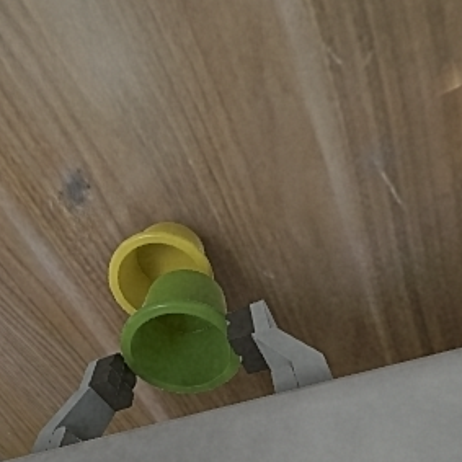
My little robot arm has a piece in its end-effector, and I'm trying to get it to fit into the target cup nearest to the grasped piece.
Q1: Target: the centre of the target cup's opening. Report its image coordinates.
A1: (159, 283)

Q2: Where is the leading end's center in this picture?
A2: (185, 302)

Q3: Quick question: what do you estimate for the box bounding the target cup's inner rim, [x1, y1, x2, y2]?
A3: [117, 243, 202, 319]

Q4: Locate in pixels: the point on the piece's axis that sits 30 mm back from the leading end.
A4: (181, 342)

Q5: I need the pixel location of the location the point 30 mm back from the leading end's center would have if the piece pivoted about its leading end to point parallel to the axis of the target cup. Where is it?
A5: (178, 339)

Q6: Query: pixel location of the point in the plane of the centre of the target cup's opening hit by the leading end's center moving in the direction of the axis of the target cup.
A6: (186, 298)

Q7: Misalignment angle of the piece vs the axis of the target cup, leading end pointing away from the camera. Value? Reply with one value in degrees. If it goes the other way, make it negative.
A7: -3

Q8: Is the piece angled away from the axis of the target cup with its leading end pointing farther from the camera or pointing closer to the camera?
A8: Closer

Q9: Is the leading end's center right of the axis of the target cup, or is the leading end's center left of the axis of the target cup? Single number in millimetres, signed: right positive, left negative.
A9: 16

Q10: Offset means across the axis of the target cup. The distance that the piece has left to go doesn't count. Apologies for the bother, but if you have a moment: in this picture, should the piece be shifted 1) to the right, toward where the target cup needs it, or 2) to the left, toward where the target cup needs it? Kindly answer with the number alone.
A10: 2

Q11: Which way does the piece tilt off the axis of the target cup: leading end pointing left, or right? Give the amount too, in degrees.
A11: Left, 3 degrees

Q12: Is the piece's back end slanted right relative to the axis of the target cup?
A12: Yes

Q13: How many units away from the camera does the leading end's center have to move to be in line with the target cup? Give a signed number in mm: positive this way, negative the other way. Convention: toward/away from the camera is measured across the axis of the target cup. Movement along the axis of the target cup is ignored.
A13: -4

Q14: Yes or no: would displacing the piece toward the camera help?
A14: Yes

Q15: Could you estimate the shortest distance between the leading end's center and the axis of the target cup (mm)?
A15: 16 mm
